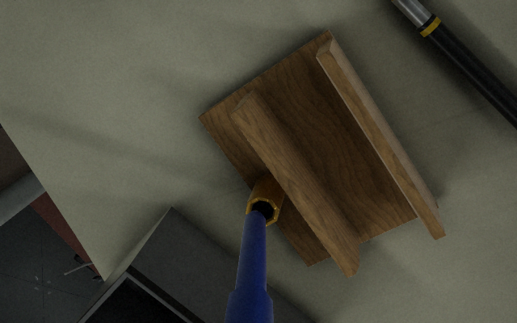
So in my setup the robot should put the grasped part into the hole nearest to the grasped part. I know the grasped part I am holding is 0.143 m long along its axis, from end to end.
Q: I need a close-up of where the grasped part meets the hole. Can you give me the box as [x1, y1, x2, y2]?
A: [220, 170, 320, 270]
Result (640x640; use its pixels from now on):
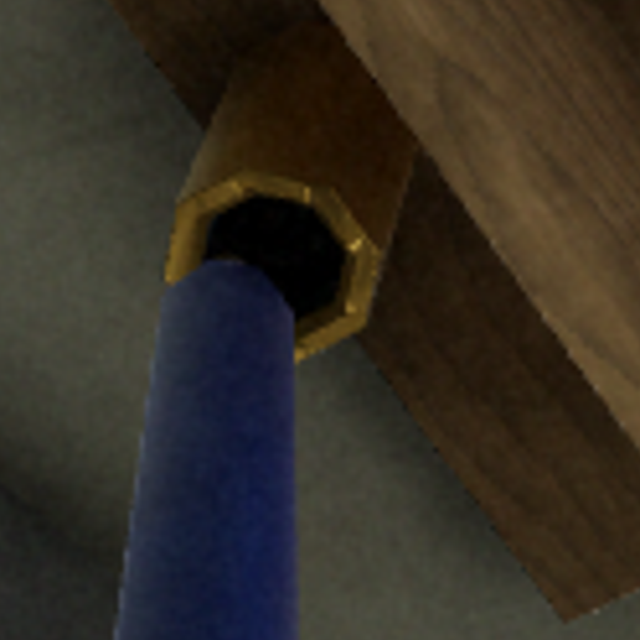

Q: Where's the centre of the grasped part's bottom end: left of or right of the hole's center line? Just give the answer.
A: Left

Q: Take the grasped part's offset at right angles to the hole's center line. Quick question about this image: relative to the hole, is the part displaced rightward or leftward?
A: It's displaced leftward.

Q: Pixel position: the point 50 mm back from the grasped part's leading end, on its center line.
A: (213, 497)

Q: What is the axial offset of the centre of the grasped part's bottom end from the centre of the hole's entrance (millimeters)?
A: 0.7 mm

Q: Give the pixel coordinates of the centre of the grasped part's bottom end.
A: (227, 270)

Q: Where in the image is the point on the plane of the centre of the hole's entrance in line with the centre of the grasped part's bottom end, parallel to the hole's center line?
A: (229, 265)

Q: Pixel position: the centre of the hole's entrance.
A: (270, 266)

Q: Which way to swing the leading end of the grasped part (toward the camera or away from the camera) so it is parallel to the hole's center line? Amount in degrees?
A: Toward, 16°

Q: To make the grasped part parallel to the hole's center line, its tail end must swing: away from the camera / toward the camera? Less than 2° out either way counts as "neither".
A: Away

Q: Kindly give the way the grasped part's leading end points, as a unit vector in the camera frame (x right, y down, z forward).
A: [0.01, -0.18, 0.98]

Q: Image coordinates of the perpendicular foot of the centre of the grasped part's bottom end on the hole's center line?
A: (268, 271)
